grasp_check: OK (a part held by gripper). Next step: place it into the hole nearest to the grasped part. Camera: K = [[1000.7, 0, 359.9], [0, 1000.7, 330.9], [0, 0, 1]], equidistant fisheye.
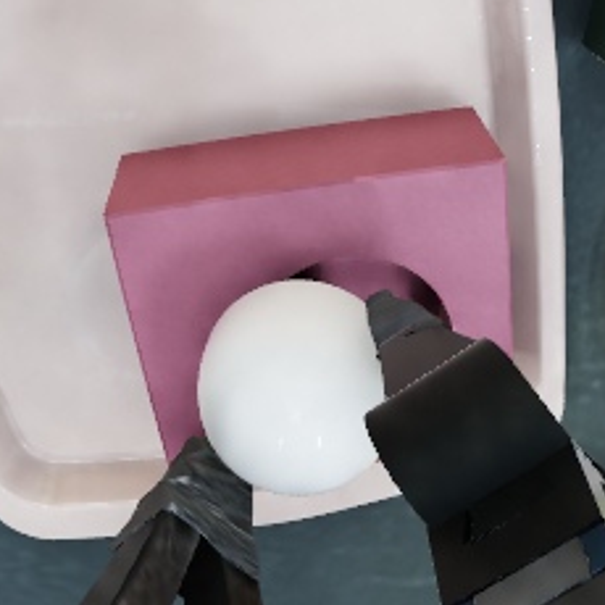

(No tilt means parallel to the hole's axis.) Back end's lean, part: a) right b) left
b
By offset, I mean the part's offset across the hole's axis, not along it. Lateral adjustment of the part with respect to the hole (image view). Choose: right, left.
Right
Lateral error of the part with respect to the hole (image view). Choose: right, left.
Left
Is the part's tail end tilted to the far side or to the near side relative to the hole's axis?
Near side
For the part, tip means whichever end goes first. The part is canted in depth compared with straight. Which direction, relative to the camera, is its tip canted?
Away from the camera
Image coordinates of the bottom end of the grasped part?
(303, 370)
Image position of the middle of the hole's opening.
(352, 347)
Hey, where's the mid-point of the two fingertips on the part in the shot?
(307, 384)
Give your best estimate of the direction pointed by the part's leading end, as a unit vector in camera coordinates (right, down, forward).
[0.02, -0.40, 0.92]
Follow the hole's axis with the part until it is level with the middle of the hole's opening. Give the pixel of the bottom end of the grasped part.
(301, 352)
